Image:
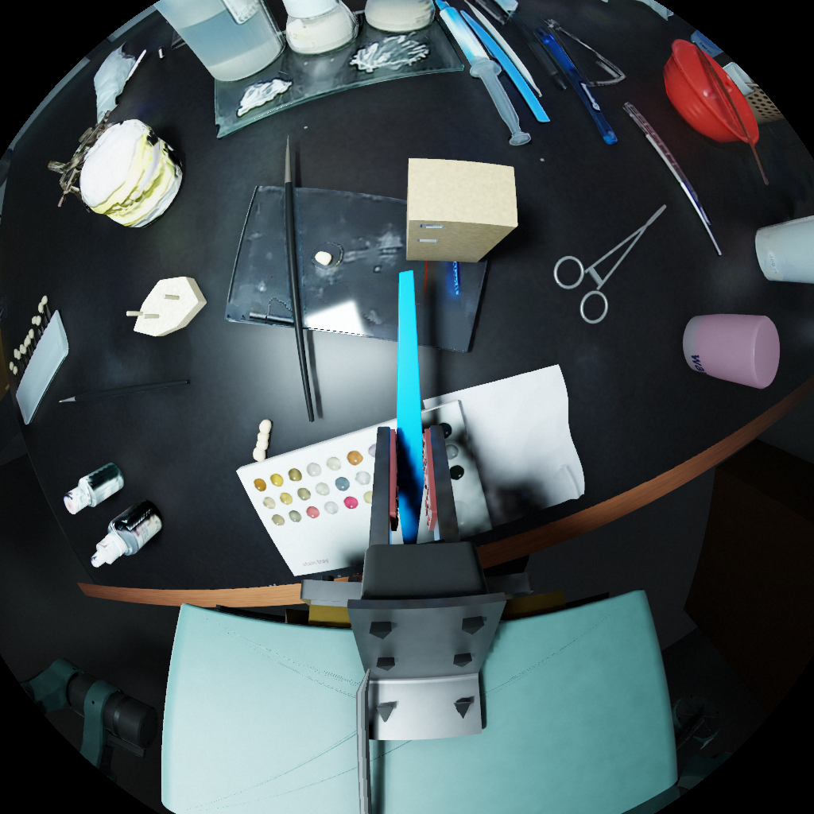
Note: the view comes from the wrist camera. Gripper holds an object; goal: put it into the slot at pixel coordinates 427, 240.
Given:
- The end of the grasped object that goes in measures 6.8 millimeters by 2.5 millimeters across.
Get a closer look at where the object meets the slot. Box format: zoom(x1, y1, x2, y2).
zoom(310, 220, 460, 370)
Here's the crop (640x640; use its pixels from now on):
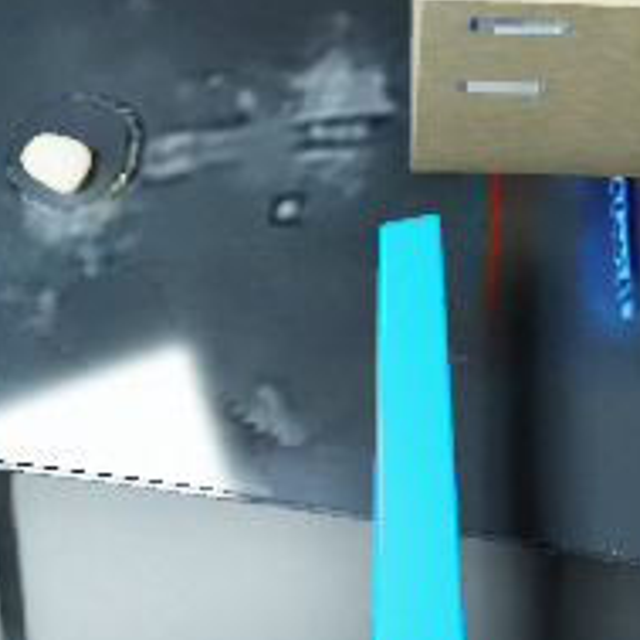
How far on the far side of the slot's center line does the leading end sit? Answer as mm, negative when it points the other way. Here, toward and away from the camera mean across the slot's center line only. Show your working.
Leading end at [410, 216], slot at [501, 87]
Gap along the axis ≈ 13.3 mm
Pushed straight in, it lands at [410, 90]
Its miss has a component of 3.9 px away from the camera
Scale that way ≈ 2.66 px/mm
Offset = 3.9 / 2.66 = 1.5 mm
Final answer: +1.5
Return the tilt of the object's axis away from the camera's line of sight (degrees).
79°
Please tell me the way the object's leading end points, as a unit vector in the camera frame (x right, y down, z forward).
[-0.02, -0.98, -0.22]
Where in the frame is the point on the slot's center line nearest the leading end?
[502, 214]
